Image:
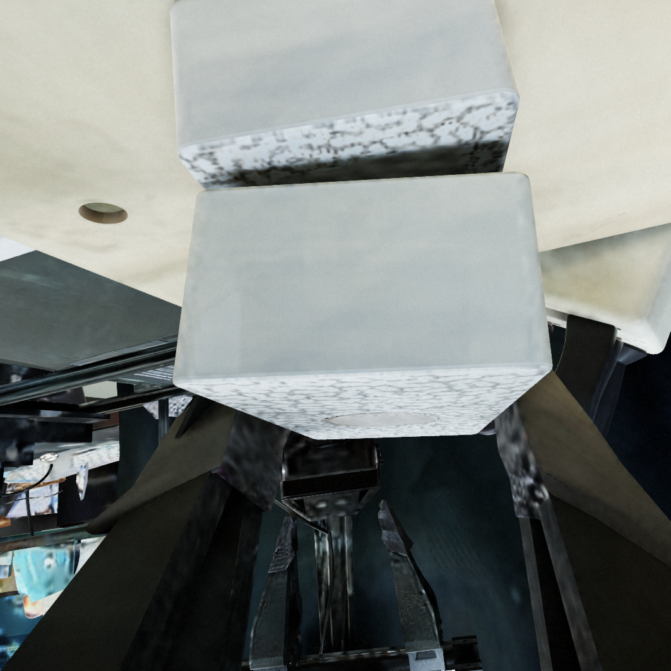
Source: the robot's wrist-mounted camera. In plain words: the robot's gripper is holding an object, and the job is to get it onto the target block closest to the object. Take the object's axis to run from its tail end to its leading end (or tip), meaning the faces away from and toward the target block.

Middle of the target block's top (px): [377, 256]
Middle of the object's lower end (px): [382, 292]
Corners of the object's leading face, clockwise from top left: [189, 187], [533, 168], [471, 341], [315, 347]
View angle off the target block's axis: 67 deg
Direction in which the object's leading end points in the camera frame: [-0.03, -0.94, 0.33]
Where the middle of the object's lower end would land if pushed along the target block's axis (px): [378, 263]
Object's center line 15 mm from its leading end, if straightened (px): [394, 380]

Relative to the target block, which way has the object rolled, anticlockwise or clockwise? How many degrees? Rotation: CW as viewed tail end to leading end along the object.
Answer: 1 deg clockwise

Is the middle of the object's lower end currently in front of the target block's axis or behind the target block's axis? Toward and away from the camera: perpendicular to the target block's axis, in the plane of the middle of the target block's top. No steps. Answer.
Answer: Behind

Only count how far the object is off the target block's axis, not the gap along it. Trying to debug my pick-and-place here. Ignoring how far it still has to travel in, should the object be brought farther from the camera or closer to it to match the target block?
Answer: Closer

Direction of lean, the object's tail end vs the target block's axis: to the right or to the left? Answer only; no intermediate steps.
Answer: Left

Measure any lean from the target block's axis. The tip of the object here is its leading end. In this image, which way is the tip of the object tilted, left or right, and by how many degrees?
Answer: Right, 6 degrees

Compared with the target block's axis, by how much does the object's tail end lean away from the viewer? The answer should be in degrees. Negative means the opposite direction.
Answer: -1

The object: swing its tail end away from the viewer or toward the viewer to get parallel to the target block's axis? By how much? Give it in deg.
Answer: 1 deg away

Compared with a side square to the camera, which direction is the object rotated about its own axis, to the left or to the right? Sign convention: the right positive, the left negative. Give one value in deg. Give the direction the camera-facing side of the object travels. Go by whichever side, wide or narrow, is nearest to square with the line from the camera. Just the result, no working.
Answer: -4
